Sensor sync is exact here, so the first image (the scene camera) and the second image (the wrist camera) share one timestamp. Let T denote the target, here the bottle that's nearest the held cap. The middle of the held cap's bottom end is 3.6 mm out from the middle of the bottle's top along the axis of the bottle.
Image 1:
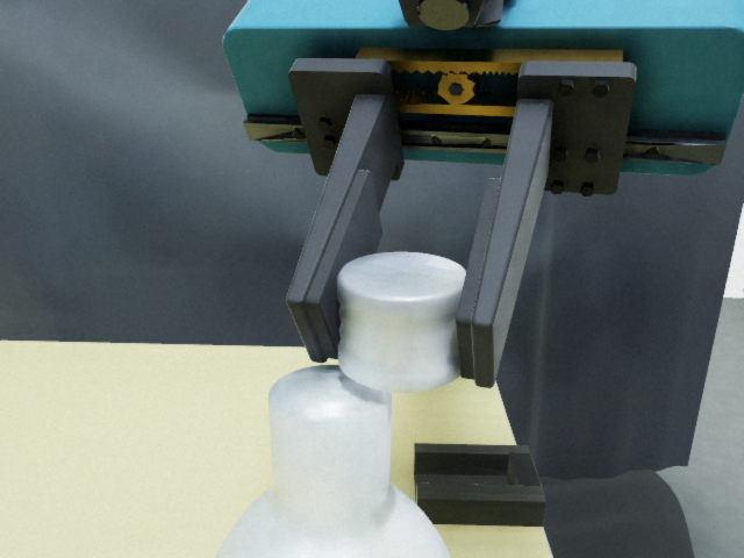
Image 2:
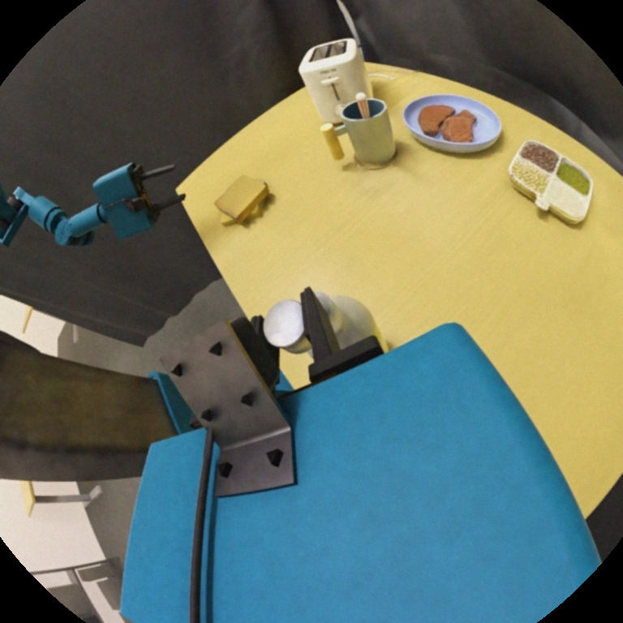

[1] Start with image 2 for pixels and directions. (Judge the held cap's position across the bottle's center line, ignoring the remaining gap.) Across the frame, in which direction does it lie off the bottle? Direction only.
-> left
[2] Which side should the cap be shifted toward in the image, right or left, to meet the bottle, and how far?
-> Right, 8.1 mm
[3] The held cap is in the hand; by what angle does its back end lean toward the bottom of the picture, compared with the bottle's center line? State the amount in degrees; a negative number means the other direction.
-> -1
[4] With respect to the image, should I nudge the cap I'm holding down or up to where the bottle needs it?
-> up
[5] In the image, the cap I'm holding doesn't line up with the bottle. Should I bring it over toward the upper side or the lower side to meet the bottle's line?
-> upper
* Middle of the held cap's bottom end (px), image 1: (401, 363)
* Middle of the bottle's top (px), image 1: (330, 392)
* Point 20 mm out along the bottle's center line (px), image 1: (329, 307)
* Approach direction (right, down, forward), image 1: [-0.01, 0.94, 0.33]
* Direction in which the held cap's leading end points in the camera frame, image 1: [0.00, 0.93, 0.36]
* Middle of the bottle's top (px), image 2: (313, 310)
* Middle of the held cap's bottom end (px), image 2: (299, 332)
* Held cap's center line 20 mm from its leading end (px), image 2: (285, 323)
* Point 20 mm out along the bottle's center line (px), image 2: (301, 299)
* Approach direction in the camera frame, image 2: [0.36, 0.31, 0.88]
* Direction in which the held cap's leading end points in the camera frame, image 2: [0.37, 0.33, 0.87]
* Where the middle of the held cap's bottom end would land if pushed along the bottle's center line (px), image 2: (302, 333)
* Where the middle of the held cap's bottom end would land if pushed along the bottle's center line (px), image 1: (401, 377)
